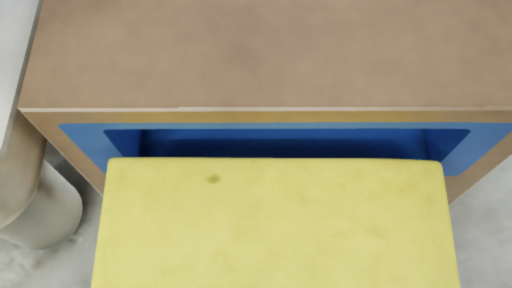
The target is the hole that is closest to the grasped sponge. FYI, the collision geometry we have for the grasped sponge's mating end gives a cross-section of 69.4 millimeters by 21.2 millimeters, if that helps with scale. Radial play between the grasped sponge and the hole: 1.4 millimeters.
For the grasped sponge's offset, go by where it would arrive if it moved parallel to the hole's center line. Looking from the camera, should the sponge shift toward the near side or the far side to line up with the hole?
Near side

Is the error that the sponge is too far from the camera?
Yes

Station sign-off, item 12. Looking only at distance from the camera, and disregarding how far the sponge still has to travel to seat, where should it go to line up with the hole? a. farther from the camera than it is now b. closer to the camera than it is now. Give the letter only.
b

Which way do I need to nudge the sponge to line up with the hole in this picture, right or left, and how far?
Right, 2.6 mm

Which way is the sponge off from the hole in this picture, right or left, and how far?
Left, 2.6 mm

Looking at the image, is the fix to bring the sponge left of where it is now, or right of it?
The fix is to bring it right.
